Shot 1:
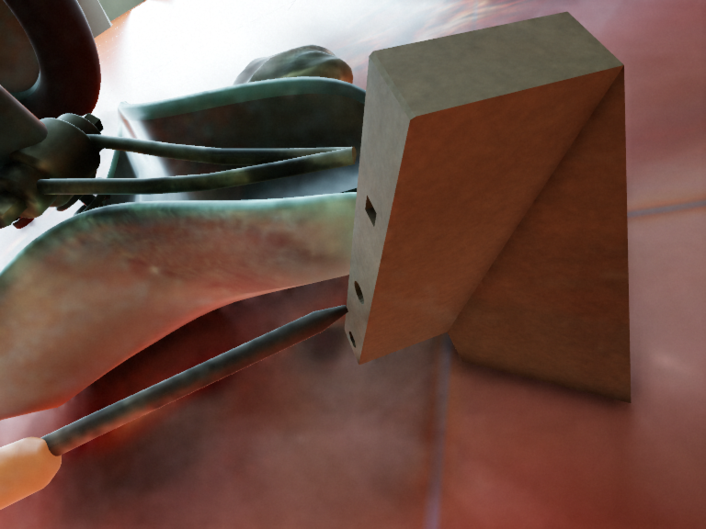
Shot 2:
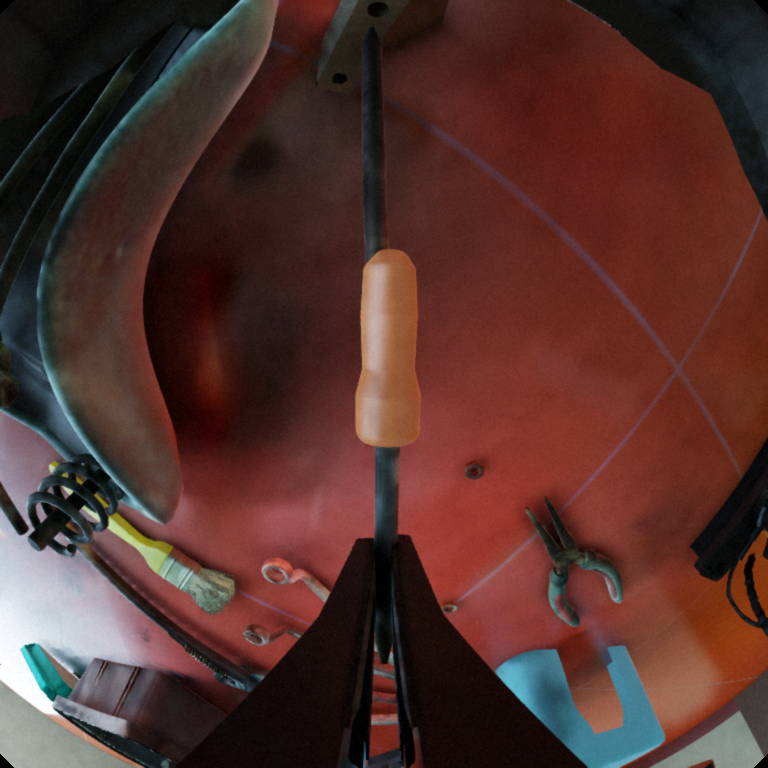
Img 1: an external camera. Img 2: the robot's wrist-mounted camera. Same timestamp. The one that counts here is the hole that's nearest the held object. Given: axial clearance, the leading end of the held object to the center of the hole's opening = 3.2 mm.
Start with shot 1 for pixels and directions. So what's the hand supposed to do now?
Tilt the held object's tail end 5° toward the top of the picture and 5° to the near side, pivoting on its leading end. Shift the held object 0.28 cm toward the top of the picture and 0.54 cm to the near side. Then slide it straight in.
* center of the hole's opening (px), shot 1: [359, 292]
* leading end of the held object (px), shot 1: [346, 308]
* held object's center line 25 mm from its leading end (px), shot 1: [256, 349]
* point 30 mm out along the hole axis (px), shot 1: [240, 332]
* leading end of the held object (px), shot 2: [371, 28]
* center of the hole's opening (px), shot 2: [378, 9]
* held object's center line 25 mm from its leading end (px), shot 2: [371, 83]
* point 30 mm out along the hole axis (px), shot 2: [379, 64]
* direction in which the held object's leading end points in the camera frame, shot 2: [-0.01, -0.99, -0.11]
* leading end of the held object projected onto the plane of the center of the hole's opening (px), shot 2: [371, 23]
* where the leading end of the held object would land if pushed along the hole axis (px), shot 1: [358, 304]

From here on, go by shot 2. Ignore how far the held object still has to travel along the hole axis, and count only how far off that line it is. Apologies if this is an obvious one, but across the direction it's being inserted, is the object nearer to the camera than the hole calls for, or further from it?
further

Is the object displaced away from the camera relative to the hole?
Yes
